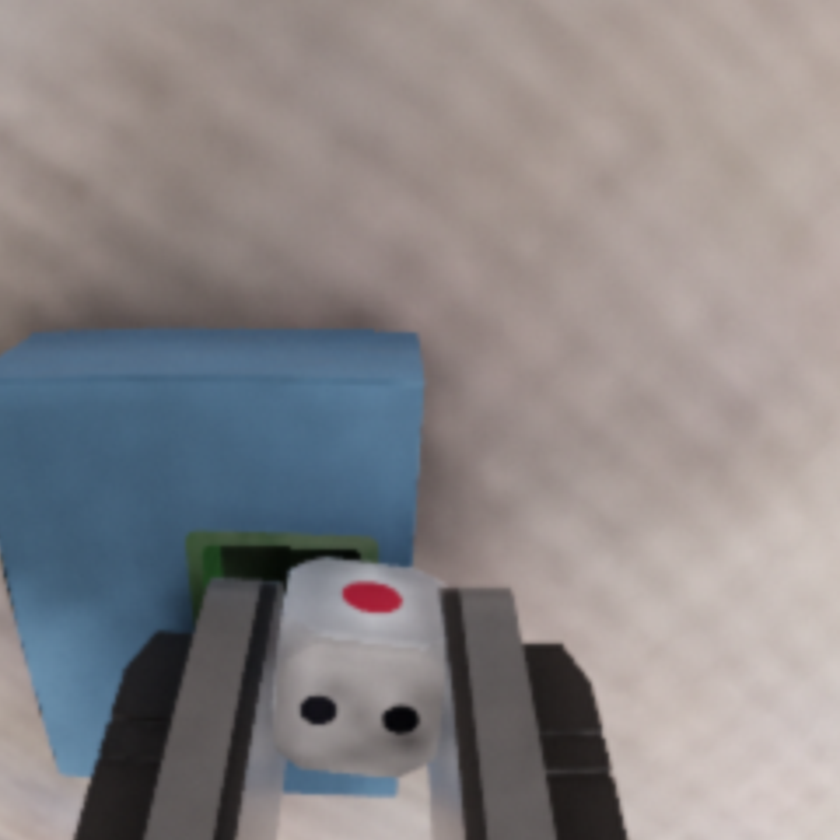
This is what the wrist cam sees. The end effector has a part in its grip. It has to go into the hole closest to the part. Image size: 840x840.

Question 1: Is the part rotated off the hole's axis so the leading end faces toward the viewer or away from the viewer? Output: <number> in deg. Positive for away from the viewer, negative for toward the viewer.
3
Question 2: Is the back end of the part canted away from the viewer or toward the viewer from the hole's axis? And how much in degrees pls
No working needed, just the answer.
3° toward
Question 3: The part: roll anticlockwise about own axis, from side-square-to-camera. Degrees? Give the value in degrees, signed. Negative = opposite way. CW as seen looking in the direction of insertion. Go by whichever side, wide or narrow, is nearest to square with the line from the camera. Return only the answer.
-7
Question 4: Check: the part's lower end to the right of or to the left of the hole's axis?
Right
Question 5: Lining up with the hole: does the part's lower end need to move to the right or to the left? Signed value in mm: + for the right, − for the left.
-8.5
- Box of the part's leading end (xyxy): [279, 549, 449, 693]
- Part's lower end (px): [361, 625]
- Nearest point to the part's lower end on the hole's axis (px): [281, 623]
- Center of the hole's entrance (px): [283, 614]
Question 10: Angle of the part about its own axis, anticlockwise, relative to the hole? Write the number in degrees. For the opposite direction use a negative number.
-7
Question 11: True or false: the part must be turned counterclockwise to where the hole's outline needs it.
True
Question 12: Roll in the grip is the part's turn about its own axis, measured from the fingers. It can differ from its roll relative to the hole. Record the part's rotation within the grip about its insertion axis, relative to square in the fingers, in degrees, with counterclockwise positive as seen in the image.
-7°
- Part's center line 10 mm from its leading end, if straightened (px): [358, 685]
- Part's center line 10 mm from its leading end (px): [360, 681]
